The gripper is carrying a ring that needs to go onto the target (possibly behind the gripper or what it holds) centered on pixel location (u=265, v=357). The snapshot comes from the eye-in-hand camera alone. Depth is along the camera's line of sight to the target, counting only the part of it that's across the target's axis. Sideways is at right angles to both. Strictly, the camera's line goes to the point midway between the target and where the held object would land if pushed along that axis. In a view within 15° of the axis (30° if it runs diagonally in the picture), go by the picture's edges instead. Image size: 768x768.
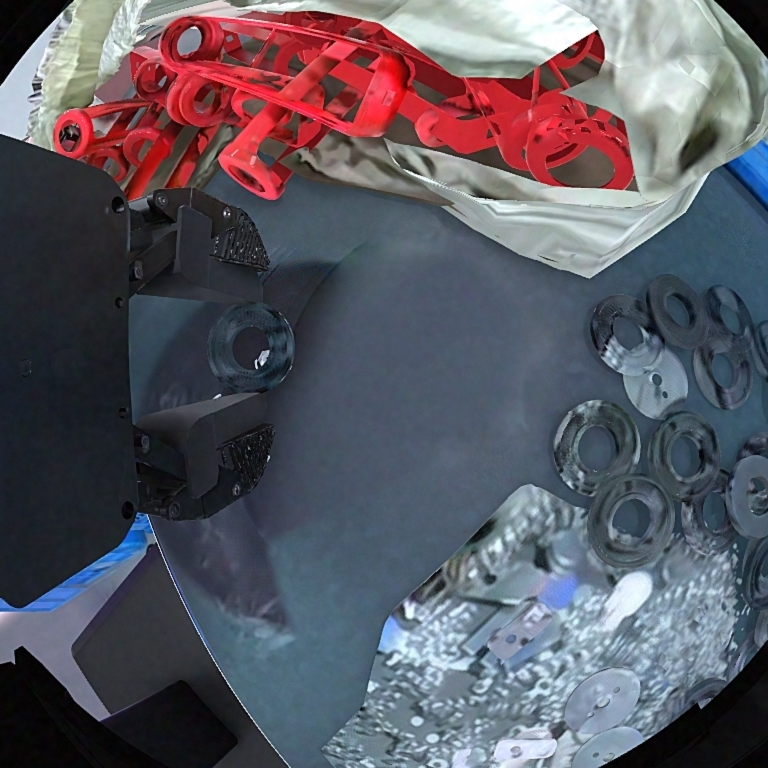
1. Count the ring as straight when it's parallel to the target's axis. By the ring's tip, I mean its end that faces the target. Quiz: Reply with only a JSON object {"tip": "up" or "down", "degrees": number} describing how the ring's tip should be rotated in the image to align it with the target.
{"tip": "down", "degrees": 12}
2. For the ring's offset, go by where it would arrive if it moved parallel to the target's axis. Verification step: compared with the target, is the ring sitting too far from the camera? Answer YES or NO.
YES
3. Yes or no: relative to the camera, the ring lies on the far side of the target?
Yes
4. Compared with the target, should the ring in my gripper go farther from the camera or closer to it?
It should go closer to the camera.
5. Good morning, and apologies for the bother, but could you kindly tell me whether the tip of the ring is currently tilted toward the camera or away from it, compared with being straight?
Away
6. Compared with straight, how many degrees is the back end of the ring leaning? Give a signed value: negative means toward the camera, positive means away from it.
-19°
